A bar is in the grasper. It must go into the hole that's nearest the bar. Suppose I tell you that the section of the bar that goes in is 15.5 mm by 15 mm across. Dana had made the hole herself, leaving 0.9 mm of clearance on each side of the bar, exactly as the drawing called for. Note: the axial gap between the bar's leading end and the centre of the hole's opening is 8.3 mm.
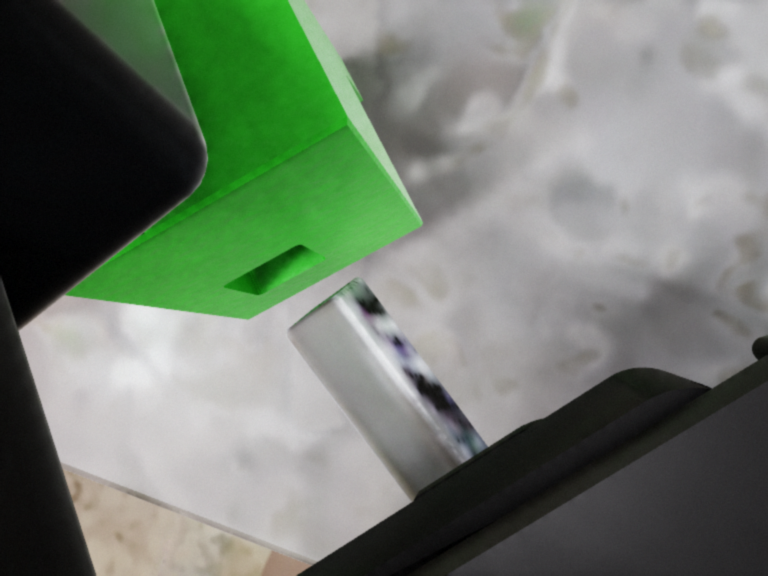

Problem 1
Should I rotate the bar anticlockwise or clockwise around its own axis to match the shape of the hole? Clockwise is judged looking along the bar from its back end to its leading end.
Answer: Clockwise

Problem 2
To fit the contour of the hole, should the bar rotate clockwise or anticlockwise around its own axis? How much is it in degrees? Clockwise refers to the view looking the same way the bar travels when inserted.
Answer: Clockwise, 15°

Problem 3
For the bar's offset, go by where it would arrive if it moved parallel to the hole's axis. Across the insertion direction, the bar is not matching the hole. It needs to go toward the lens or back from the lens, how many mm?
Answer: Toward the lens, 4.8 mm.

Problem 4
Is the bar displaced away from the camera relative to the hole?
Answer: Yes

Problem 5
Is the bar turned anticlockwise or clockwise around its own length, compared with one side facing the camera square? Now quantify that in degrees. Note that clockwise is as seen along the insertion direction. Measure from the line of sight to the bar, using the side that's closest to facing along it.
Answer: Anticlockwise, 28°

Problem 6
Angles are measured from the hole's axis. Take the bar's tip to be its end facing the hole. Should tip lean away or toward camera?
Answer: away

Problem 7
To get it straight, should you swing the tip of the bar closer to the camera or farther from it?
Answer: farther

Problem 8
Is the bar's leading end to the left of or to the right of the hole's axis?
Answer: Right

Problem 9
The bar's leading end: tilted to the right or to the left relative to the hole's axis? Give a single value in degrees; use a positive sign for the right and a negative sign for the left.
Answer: -12

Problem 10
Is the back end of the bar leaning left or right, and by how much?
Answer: Right, 12°
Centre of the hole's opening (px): (277, 271)
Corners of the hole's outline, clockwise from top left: (221, 286), (299, 243), (327, 258), (259, 295)
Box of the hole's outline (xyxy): [221, 243, 327, 295]
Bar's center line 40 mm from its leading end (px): (439, 456)
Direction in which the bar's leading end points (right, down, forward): [-0.60, -0.80, -0.07]
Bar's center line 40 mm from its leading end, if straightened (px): (410, 489)
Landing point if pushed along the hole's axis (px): (305, 266)
